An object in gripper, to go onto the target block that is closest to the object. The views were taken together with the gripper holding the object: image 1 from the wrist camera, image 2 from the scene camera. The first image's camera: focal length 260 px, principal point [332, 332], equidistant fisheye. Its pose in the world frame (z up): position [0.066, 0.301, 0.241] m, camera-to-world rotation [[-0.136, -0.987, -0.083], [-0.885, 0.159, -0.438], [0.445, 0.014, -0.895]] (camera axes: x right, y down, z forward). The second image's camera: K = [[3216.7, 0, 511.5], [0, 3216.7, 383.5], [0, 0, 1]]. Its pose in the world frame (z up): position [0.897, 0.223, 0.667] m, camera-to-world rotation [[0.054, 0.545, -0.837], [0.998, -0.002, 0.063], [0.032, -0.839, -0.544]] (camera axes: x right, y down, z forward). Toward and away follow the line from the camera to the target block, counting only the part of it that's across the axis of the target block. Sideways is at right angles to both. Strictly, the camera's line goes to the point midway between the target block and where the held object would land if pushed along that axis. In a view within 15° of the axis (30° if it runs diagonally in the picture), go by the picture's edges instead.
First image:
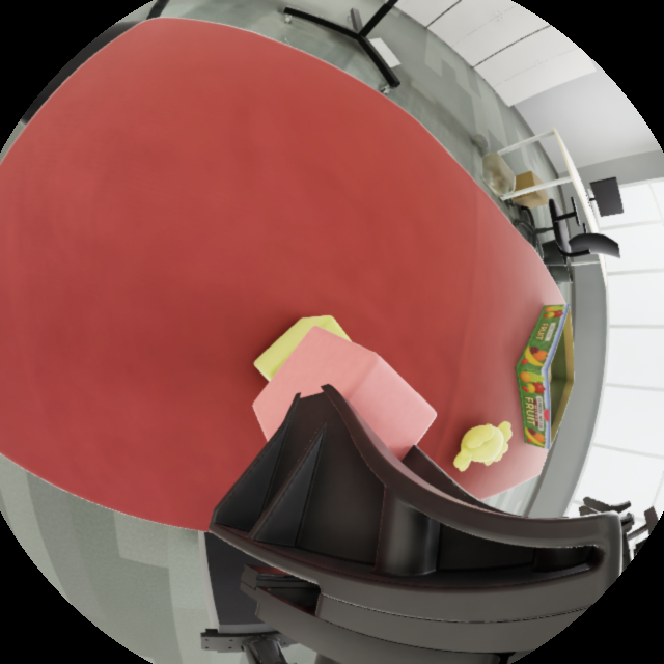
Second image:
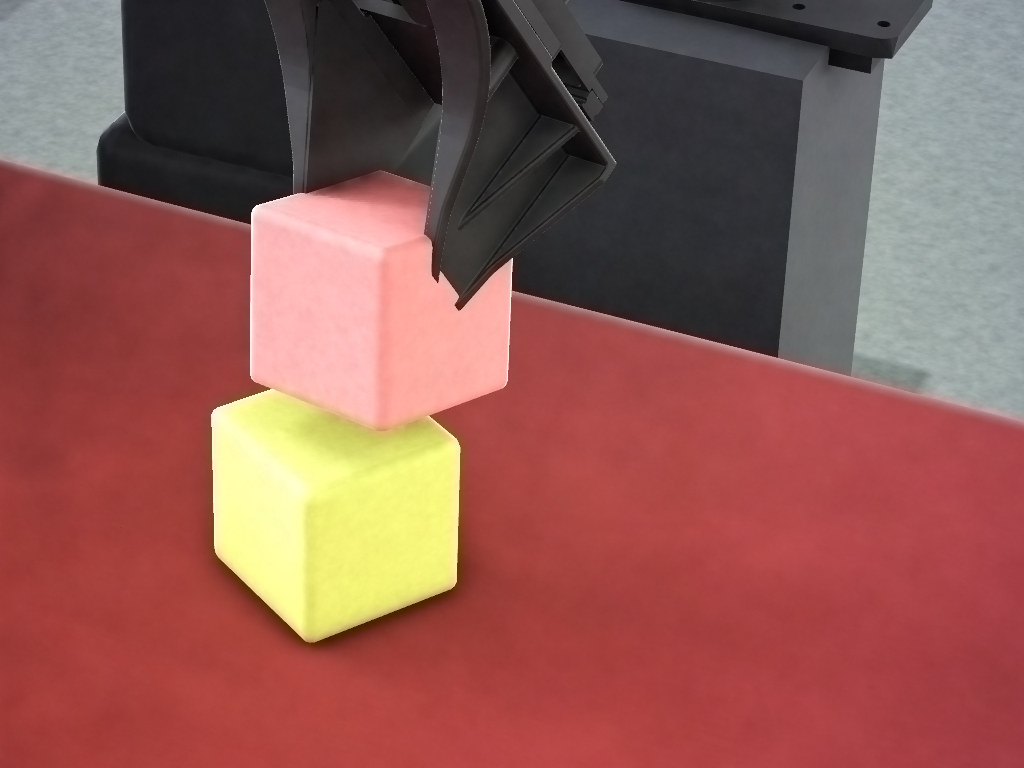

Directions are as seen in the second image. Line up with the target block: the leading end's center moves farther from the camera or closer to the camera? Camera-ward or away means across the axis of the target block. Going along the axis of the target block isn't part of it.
Closer
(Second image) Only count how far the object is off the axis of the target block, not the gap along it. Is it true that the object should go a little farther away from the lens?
No
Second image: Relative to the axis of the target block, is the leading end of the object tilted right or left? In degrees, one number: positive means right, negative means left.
-1
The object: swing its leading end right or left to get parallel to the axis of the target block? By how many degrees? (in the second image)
Right, 1°
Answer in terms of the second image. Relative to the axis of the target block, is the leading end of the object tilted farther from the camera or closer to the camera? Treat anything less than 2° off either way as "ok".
Closer
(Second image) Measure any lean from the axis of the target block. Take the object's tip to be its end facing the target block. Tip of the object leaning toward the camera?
Yes
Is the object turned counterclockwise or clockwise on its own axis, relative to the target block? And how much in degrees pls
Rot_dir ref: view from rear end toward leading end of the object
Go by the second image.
Counterclockwise, 12°
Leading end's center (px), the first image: [318, 390]
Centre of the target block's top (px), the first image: [329, 375]
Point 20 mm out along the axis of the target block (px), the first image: [343, 381]
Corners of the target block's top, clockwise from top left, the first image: [268, 374], [332, 314], [378, 375], [326, 433]
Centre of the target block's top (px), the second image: [334, 423]
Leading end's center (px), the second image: [378, 385]
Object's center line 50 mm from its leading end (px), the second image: [382, 240]
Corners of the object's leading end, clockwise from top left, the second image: [248, 382], [375, 339], [508, 389], [381, 435]
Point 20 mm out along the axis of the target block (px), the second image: [334, 372]
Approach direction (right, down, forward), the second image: [-0.03, 0.84, 0.54]
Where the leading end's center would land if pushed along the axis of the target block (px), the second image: [378, 417]
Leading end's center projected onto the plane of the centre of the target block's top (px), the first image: [310, 386]
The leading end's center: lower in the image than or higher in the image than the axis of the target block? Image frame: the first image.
Lower
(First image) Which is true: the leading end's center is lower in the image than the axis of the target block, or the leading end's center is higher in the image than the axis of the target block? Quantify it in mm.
Lower, 11 mm
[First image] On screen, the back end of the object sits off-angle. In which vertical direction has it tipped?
Down
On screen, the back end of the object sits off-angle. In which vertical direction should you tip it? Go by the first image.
Up
